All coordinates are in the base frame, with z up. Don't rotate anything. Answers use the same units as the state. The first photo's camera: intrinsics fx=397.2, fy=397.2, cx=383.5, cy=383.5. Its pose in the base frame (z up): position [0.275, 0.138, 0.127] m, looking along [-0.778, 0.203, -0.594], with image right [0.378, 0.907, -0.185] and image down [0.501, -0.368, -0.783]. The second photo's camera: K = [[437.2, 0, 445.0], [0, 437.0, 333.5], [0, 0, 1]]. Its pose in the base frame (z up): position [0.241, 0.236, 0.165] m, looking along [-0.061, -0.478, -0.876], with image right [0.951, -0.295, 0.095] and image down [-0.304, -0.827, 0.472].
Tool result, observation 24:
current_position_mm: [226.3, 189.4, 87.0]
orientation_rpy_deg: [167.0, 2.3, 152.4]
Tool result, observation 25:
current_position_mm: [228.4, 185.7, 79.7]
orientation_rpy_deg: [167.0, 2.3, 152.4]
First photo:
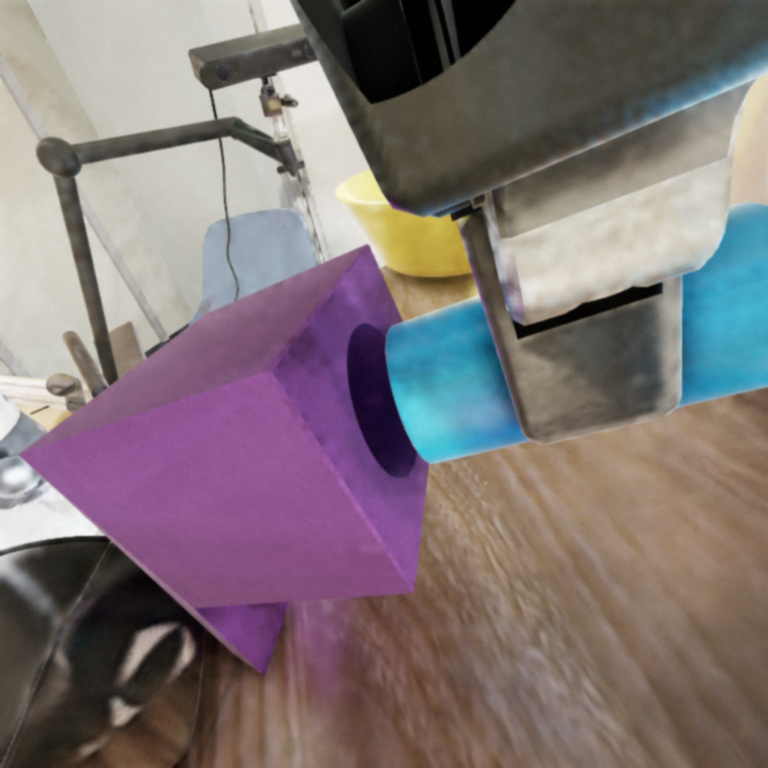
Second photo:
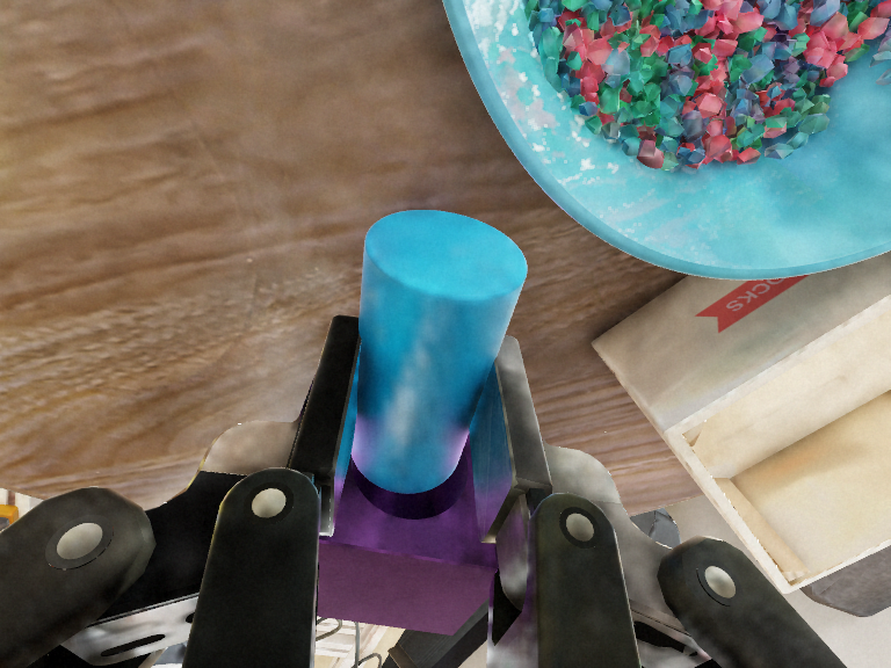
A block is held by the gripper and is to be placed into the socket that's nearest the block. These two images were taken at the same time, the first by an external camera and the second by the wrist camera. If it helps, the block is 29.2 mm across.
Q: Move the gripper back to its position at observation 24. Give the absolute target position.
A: [226.3, 189.4, 87.0]
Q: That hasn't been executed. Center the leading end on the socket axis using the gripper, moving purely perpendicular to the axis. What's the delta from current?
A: [1.8, -1.7, 2.2]
